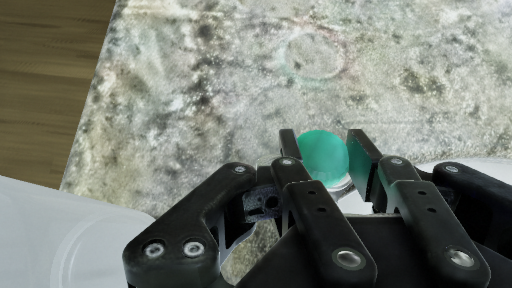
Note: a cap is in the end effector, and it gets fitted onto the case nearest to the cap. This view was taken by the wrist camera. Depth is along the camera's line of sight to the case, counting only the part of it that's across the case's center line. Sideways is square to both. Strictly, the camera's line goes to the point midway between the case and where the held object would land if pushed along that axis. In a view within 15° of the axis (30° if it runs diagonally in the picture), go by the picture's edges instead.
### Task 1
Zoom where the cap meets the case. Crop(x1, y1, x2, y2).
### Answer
crop(230, 80, 390, 240)
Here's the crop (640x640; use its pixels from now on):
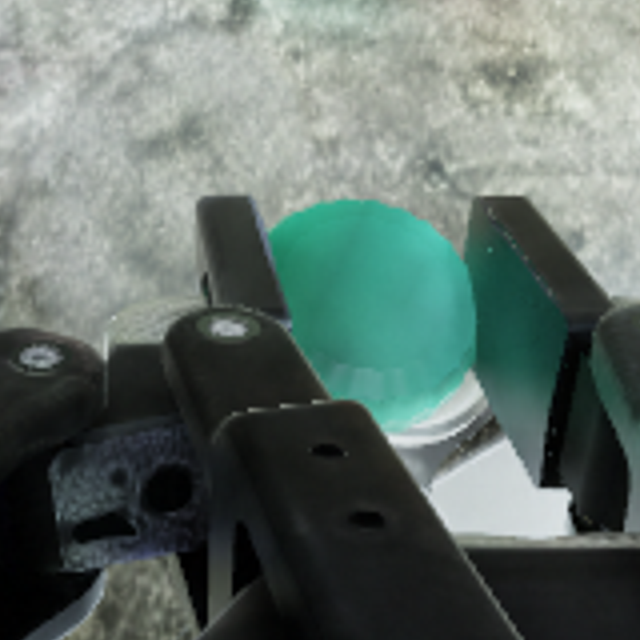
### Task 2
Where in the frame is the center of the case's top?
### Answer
[409, 339]
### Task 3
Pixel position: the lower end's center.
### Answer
[350, 325]
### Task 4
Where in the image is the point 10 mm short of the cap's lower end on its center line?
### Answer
[365, 291]
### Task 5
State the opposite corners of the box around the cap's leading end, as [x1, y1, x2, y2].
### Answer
[230, 221, 470, 439]
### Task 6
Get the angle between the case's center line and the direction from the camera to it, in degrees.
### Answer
16°
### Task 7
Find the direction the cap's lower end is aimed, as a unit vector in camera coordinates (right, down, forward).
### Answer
[-0.04, 0.48, 0.88]
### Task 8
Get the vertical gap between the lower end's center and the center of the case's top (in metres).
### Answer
0.0069 m
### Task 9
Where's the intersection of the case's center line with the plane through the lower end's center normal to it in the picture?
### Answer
[417, 327]
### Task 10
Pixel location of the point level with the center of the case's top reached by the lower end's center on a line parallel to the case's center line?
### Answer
[345, 338]
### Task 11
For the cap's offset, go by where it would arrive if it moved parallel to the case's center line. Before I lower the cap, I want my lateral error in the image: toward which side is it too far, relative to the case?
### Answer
The left.
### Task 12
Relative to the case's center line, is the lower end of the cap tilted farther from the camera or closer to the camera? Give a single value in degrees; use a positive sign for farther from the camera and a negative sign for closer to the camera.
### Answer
-13
